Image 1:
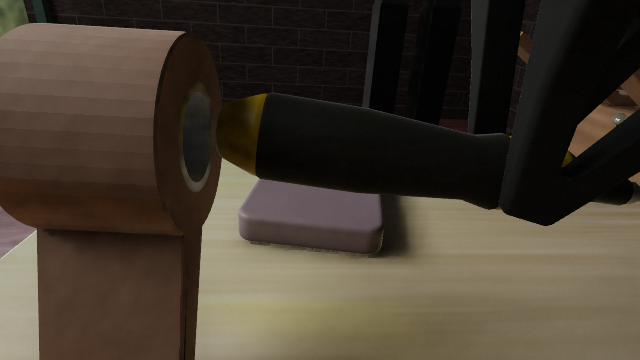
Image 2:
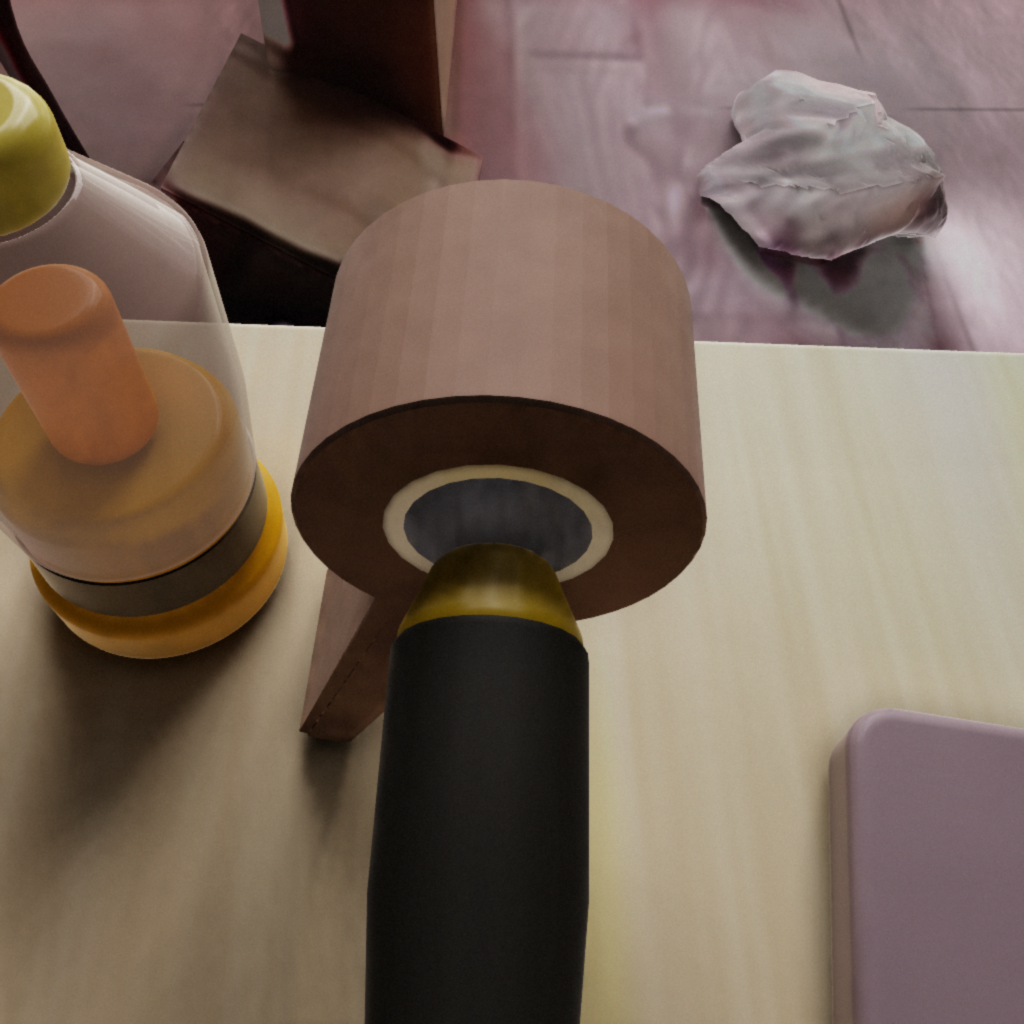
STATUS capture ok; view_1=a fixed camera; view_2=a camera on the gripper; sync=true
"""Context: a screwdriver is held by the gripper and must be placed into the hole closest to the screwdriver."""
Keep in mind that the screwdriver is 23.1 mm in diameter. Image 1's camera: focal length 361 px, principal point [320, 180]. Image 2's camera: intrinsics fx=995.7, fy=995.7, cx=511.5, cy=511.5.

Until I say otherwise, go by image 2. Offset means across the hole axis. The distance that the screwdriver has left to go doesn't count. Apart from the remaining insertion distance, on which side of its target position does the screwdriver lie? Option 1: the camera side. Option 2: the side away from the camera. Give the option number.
1
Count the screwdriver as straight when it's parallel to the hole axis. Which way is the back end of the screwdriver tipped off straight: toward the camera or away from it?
The back end is tipped away from the camera.
